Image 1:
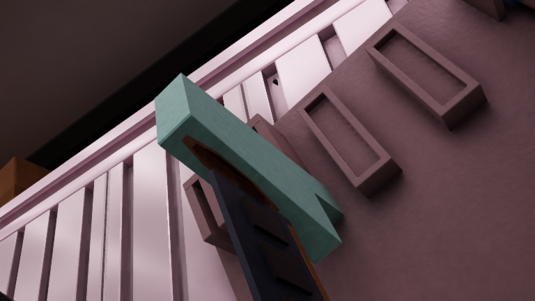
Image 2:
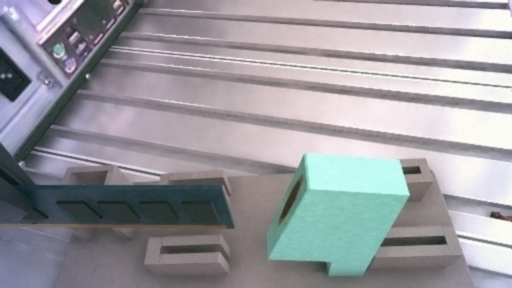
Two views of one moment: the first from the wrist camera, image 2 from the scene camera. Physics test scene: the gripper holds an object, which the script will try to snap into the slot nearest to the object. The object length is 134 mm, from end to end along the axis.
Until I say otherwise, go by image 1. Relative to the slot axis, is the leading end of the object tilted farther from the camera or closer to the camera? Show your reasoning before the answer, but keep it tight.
If it were straight, the object would be seen about 38° from end-on
It's seen about 49° from end-on
Its back end leans 49 - 38 = 11° farther from the camera, so its leading end points closer to the camera
Final answer: Closer

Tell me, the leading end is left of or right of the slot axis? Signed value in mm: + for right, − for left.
2.6

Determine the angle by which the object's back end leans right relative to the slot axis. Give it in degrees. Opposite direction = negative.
4

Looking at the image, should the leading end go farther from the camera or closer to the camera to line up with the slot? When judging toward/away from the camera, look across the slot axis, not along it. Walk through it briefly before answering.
Image 1: leading end at [251, 198], slot at [234, 177]
Image 2: leading end at [229, 209], slot at [289, 203]
Let g be the gap along the axis, d the offset away from image 1's camera, and s the offset to the right in image 1
s ≈ 2.6 mm
In image 1 it looks 5.9 mm out along the axis: 0.57 g + 0.82 d - 0.01 s = 5.9
In image 2 it looks 18.4 mm out along the axis: 0.98 g + 0.22 d + 0.01 s = 18.4
Solving: g = 20.3 mm, d = -6.9 mm
Final answer: Farther
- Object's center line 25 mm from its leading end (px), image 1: [292, 287]
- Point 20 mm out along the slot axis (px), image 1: [248, 222]
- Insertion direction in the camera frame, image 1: [-0.24, -0.49, 0.84]
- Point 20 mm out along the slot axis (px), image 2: [230, 200]
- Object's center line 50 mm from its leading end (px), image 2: [77, 209]
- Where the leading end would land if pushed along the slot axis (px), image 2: [293, 212]
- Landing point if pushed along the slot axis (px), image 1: [236, 155]

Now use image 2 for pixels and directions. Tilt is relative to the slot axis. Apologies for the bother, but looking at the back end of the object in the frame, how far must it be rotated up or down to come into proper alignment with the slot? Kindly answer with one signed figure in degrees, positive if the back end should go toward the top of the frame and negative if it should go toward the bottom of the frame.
+3°

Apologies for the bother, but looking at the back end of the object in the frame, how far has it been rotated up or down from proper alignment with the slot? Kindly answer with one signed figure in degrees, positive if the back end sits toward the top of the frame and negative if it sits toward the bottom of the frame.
-3°

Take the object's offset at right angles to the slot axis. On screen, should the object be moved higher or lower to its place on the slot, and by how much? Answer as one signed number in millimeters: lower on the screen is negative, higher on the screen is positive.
+2.9 mm

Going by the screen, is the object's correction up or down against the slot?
The correction is up on the screen.
